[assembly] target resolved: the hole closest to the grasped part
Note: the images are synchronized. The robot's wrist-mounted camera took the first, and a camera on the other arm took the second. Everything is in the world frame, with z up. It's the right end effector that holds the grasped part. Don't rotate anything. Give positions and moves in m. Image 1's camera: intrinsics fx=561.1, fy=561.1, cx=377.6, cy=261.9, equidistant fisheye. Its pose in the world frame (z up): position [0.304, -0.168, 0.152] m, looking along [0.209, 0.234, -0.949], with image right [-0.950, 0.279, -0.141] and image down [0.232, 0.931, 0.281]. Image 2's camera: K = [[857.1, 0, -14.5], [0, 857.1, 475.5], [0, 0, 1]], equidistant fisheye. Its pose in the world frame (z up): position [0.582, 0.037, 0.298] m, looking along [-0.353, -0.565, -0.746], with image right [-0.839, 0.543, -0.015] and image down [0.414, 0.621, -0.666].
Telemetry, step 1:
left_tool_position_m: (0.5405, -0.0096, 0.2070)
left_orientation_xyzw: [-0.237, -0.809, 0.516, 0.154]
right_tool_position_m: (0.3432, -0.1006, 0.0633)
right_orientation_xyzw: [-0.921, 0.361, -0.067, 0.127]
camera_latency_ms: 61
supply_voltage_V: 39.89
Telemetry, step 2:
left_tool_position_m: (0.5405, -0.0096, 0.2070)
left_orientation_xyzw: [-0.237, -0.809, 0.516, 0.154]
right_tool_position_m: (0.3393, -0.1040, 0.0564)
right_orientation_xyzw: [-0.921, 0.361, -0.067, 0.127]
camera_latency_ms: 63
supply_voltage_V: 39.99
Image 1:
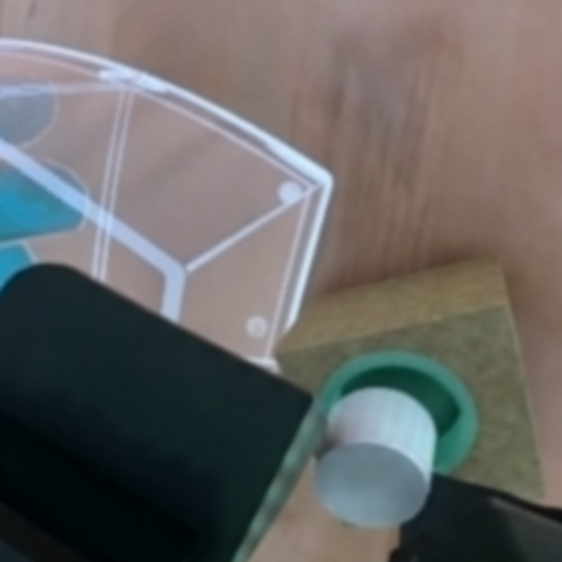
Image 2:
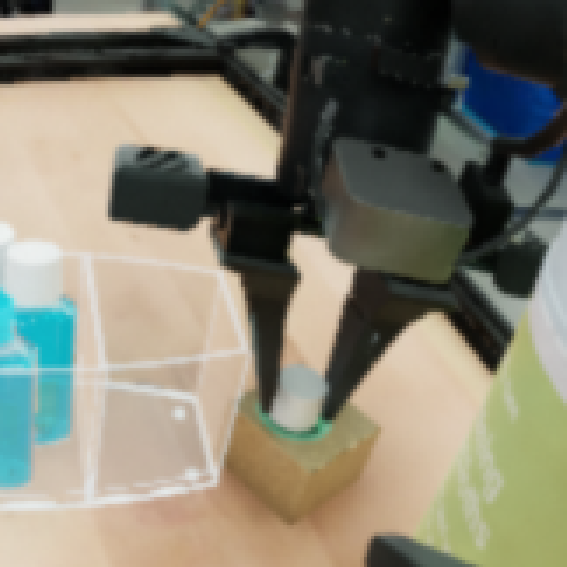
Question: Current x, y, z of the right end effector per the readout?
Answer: (0.3393, -0.1040, 0.0564)

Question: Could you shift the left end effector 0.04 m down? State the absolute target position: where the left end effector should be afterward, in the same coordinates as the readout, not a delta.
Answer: (0.5405, -0.0096, 0.1670)
